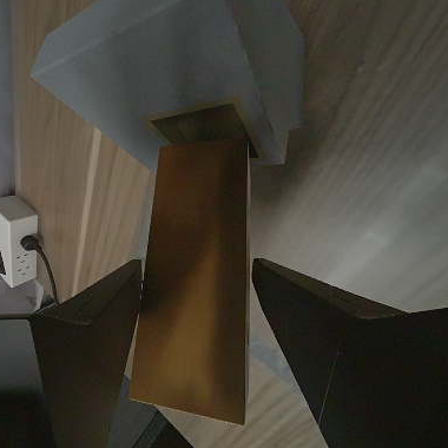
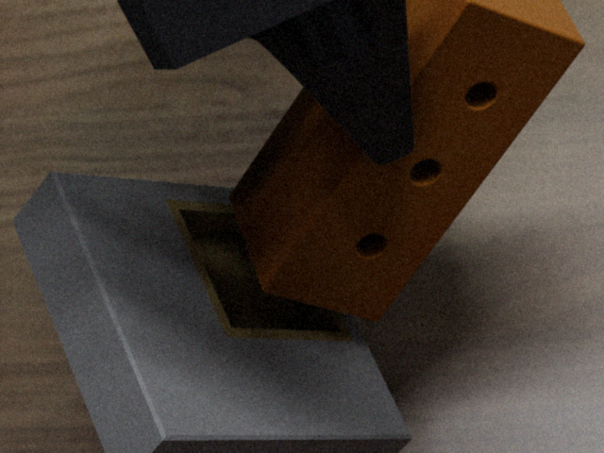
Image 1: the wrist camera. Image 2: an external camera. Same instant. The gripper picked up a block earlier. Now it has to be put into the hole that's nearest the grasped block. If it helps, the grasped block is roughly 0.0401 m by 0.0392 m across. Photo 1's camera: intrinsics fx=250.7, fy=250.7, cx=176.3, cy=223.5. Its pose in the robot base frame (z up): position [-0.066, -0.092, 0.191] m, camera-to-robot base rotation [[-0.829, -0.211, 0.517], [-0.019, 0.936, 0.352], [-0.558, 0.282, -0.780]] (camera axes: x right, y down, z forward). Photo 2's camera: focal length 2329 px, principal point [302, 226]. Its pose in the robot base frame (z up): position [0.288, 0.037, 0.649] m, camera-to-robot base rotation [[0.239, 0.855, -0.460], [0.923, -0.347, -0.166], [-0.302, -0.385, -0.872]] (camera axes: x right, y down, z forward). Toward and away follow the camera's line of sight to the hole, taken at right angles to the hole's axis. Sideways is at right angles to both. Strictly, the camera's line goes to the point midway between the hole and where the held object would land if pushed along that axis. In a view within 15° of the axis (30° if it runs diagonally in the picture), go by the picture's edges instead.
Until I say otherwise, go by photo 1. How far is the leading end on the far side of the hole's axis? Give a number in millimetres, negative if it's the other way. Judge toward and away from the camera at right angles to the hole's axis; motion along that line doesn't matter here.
9

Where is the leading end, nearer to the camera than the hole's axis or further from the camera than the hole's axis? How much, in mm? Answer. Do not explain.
9 mm further

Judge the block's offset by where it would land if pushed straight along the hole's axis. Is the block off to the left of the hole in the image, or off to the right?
It's off to the right.

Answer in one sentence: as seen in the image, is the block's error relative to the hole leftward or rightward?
Its error is rightward.

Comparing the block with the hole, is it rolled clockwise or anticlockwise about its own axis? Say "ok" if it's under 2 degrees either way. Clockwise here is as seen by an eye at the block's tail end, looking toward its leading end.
clockwise

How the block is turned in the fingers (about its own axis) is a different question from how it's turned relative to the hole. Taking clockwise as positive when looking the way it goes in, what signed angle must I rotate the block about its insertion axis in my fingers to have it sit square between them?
19.3°

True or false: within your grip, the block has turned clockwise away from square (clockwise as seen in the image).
False

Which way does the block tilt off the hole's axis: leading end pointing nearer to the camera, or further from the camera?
further

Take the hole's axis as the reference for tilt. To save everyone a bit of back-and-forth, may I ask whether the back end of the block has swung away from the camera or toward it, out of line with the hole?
Toward

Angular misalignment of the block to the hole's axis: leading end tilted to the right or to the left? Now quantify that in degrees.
7.6 degrees left

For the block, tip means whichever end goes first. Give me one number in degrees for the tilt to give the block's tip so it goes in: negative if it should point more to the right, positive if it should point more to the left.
-7.6°
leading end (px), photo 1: [209, 163]
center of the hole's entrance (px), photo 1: [206, 139]
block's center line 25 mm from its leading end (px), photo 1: [206, 209]
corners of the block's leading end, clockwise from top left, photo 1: [159, 145], [247, 136], [250, 178], [182, 182]
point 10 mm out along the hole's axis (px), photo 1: [202, 158]
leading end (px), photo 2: [302, 260]
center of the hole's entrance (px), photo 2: [260, 270]
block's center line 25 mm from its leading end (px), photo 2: [347, 195]
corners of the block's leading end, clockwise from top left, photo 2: [227, 197], [339, 229], [378, 323], [261, 292]
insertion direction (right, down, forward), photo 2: [-0.55, 0.61, 0.56]
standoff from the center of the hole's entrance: 8 mm
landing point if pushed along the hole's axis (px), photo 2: [287, 276]
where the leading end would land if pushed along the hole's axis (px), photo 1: [211, 150]

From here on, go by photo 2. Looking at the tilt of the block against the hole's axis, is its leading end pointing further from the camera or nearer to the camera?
nearer
